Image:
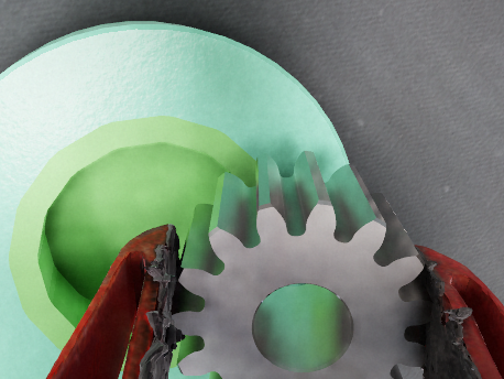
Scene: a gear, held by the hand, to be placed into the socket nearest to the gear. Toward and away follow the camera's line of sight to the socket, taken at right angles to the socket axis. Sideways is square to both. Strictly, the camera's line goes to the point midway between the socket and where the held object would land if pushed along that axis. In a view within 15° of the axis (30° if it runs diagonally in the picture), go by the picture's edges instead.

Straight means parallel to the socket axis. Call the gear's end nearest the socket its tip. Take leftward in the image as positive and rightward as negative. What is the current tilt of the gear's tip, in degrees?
-15°

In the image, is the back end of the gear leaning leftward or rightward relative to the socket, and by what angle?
Leftward, 15°

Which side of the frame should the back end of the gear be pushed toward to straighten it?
Right

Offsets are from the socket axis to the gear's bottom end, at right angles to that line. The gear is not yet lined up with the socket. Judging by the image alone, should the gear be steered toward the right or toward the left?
Toward the left
